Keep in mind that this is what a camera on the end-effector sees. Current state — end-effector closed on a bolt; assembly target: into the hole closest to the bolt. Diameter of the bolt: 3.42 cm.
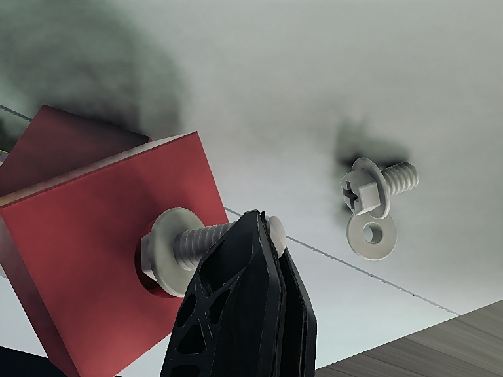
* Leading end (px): x=159, y=255
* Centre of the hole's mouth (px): x=173, y=255
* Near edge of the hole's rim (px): x=135, y=249
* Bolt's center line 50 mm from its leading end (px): x=267, y=237
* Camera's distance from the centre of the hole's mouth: 17.9 cm
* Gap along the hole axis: 5.7 mm
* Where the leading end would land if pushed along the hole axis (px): x=152, y=254
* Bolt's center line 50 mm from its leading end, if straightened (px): x=242, y=268
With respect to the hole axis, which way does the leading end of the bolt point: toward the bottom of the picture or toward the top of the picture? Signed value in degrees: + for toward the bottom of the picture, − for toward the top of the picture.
13
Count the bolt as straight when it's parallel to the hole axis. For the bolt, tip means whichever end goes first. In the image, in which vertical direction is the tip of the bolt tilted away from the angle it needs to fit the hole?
Down
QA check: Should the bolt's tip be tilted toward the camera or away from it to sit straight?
The tip should be tilted 14° away from the camera.
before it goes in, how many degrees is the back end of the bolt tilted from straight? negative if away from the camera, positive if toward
-14°
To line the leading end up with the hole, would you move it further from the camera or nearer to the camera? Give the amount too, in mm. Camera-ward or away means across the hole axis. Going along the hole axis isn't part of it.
Further, 10.0 mm
